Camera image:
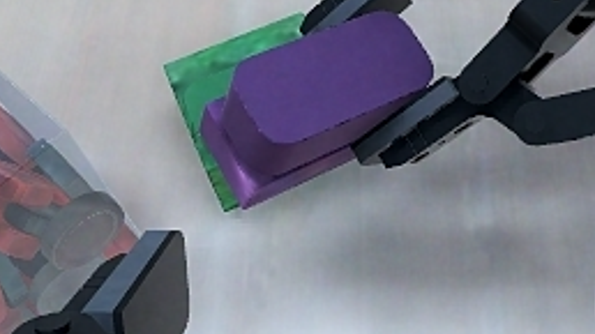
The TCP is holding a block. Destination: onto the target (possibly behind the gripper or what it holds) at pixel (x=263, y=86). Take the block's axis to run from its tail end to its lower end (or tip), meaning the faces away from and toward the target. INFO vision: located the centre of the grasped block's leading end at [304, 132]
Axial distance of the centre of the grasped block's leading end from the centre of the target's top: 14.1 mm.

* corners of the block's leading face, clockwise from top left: [197, 128], [358, 64], [403, 136], [242, 211]
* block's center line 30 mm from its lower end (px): [329, 88]
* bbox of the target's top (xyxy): [182, 38, 342, 138]
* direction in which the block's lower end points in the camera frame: [-0.27, 0.42, 0.87]
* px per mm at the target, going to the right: 2.7
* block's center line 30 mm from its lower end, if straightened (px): [296, 81]
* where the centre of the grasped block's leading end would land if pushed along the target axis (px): [308, 153]
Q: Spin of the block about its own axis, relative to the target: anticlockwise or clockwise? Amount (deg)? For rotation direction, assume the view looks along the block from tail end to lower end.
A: anticlockwise, 7°
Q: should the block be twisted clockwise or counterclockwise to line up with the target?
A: clockwise
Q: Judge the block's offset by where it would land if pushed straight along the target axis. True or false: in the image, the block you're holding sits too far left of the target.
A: False
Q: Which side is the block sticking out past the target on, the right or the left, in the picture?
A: right
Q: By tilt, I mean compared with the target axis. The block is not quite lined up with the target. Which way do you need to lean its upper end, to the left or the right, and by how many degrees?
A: To the left, 18°
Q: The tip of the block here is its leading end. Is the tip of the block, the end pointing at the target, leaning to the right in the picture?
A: No
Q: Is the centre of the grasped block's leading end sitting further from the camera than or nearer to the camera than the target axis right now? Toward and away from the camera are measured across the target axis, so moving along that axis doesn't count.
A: nearer
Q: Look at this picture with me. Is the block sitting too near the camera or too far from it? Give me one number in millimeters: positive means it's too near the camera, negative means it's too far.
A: +31.3 mm
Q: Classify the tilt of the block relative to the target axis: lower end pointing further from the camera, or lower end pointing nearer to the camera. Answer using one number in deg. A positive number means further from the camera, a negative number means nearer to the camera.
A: 7
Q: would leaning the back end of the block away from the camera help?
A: yes
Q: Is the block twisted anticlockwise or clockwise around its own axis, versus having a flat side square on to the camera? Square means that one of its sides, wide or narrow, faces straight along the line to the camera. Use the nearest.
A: clockwise
